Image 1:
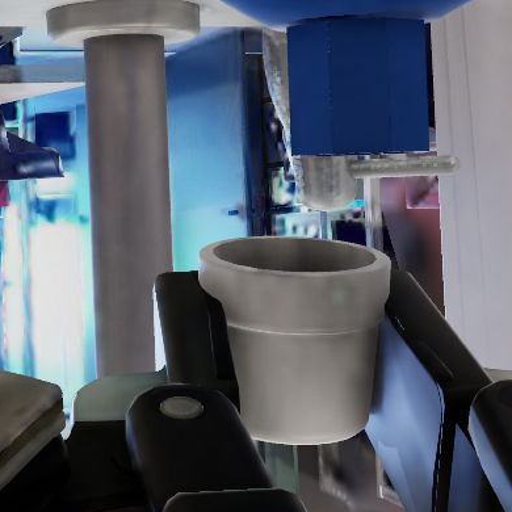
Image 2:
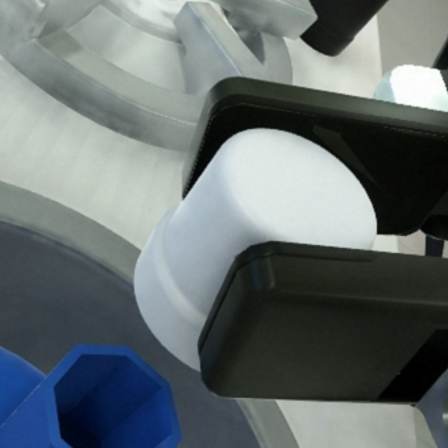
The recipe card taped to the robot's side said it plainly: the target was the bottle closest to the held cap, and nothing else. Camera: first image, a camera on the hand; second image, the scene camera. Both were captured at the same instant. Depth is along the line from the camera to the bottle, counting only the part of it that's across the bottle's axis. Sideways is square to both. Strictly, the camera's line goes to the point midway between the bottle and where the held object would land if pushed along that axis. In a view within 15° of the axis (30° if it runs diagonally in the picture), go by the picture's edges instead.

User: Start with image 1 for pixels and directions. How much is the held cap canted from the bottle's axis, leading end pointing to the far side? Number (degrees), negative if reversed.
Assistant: -9

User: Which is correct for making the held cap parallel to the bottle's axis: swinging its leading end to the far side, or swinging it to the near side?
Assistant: far side

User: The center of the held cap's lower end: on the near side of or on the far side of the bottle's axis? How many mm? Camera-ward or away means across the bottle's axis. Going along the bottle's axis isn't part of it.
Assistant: near side, 11.3 mm

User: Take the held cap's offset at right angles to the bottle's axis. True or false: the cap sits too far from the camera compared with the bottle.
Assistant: False
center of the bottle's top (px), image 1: (358, 154)
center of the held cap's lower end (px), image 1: (293, 253)
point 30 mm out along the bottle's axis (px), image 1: (368, 366)
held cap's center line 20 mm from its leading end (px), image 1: (289, 397)
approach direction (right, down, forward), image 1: [-0.04, -1.00, 0.04]
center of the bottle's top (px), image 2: (115, 410)
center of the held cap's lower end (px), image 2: (222, 300)
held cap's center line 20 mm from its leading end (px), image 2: (291, 204)
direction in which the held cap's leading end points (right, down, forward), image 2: [-0.45, 0.66, 0.60]
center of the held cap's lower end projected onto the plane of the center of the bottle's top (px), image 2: (171, 346)
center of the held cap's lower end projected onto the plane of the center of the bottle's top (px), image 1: (289, 156)
